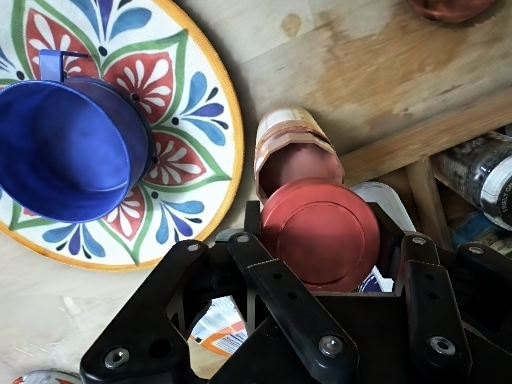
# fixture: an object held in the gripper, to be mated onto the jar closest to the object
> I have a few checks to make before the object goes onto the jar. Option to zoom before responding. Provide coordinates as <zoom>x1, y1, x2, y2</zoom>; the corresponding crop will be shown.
<zoom>190, 100, 460, 370</zoom>
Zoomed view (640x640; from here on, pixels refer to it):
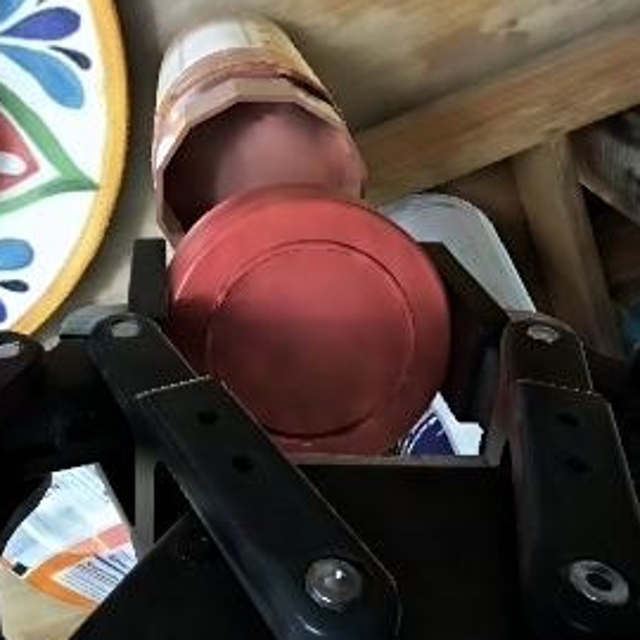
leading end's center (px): (290, 311)
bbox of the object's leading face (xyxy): [159, 181, 421, 434]
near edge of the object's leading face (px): (249, 188)
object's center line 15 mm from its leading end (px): (305, 334)
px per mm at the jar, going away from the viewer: 4.0
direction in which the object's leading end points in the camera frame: [-0.01, -0.17, 0.99]
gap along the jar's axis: 22.6 mm
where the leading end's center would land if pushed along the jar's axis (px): (276, 263)
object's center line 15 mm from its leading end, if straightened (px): (302, 351)
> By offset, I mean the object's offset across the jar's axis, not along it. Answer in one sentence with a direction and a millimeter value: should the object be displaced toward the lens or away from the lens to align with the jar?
It should be displaced 17.8 mm toward the lens.
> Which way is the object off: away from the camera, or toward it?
away
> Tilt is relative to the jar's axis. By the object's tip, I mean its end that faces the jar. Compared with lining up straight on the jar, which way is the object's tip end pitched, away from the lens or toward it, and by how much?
Away from the lens, 13°
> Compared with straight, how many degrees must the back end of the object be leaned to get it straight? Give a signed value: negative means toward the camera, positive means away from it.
+13°
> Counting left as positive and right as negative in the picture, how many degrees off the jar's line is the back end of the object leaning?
-5°
